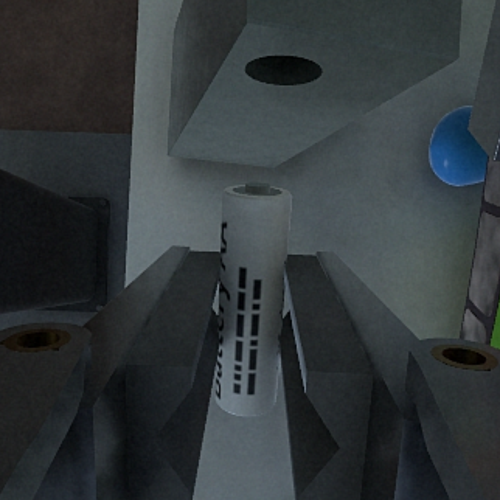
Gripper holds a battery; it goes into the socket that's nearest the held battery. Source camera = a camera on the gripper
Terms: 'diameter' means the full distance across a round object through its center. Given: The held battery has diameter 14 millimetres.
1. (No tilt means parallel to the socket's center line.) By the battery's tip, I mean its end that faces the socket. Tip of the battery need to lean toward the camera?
No
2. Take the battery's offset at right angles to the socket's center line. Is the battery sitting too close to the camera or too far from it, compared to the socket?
Too far
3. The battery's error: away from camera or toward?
Away from the camera.
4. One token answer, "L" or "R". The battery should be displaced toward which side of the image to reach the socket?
R
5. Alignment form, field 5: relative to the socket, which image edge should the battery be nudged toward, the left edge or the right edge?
Right edge
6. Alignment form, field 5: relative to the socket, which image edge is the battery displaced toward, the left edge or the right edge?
Left edge
